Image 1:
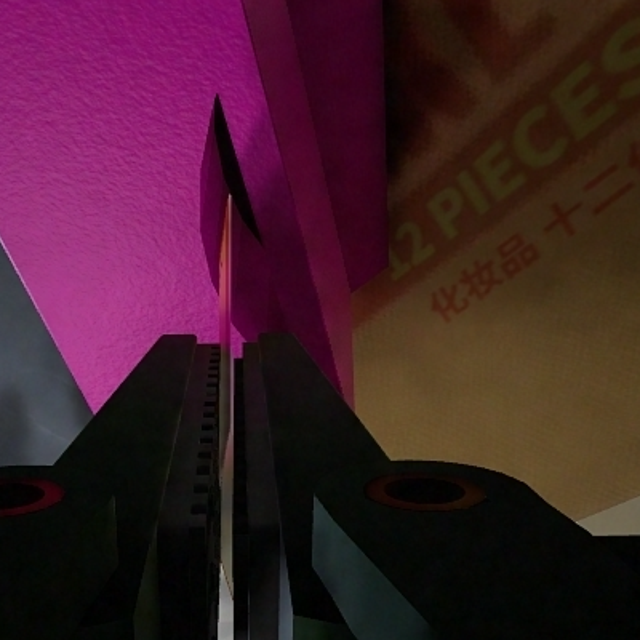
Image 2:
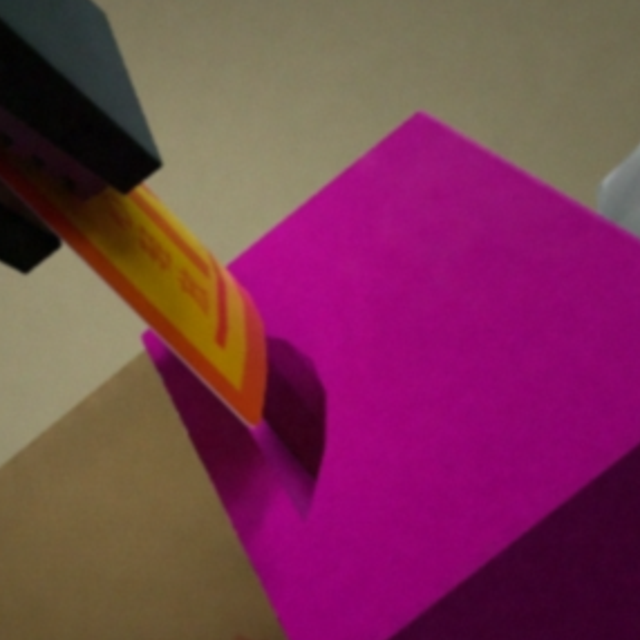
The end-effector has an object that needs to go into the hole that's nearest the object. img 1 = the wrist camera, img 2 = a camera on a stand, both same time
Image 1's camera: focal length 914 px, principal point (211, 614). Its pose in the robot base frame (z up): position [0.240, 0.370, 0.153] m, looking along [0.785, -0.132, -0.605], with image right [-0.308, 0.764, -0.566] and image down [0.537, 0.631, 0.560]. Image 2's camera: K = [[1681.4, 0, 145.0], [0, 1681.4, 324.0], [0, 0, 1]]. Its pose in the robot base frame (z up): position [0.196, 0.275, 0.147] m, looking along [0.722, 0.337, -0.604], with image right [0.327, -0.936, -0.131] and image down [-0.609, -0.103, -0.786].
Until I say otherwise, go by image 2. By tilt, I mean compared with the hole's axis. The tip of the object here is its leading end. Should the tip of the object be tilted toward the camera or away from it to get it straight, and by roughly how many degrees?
Toward the camera, 2°
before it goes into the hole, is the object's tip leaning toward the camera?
no
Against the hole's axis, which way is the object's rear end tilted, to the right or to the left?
Left
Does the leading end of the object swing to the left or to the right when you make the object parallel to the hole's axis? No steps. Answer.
Left
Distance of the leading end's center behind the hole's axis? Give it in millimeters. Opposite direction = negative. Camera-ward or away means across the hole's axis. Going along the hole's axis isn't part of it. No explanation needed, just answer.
10
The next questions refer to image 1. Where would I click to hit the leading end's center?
(254, 348)
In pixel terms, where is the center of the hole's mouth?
(240, 274)
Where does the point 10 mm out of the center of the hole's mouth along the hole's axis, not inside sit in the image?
(236, 314)
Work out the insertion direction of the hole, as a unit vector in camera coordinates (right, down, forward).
[0.07, -0.81, 0.58]
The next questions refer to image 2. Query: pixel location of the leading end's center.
(224, 317)
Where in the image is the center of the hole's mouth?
(276, 388)
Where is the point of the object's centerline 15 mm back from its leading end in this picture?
(132, 223)
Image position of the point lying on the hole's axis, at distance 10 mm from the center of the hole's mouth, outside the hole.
(219, 319)
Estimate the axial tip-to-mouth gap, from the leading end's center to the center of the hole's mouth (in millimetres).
6 mm
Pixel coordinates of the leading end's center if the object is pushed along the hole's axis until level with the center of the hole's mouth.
(257, 357)
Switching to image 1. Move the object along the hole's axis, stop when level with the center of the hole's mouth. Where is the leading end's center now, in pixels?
(255, 325)
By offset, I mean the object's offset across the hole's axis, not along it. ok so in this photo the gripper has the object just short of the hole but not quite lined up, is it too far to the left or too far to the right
too far to the right
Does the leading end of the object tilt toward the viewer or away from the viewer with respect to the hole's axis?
Away
